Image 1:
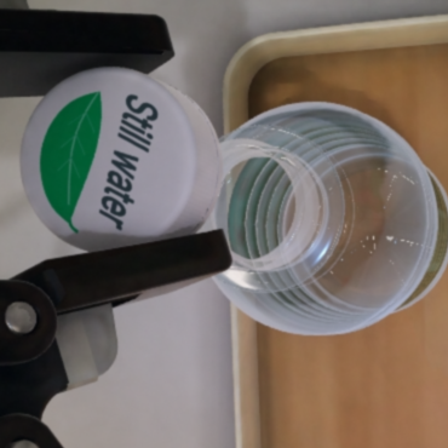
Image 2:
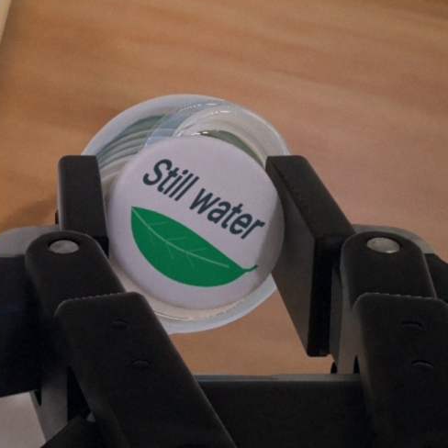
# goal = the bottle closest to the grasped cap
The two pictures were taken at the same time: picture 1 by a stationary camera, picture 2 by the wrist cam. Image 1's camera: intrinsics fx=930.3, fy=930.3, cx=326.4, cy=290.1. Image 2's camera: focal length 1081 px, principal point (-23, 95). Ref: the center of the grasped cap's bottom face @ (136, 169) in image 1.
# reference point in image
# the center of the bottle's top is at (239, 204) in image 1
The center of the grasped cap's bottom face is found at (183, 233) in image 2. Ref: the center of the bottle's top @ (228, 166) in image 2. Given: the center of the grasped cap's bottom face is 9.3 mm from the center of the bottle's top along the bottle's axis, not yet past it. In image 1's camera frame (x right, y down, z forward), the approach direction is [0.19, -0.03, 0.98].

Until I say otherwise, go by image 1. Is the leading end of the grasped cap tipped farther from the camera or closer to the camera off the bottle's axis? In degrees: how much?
3 degrees farther

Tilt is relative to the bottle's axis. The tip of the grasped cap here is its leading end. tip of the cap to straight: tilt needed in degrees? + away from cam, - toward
-3°

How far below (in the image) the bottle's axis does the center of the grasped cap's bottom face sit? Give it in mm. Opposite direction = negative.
-2

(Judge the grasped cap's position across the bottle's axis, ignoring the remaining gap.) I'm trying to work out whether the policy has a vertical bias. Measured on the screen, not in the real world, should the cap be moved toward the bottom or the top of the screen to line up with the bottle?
Bottom

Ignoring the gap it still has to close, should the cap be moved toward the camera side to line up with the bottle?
Yes

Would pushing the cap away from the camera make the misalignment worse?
Yes
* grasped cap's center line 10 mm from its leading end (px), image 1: (116, 163)
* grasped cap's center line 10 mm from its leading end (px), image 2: (191, 224)
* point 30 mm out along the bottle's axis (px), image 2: (256, 137)
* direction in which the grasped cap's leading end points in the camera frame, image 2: [0.05, 0.28, 0.96]
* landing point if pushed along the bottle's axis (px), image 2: (177, 238)
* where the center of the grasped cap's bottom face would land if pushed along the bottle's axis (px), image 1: (155, 173)

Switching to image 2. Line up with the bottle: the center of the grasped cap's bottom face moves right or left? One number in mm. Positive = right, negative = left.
11
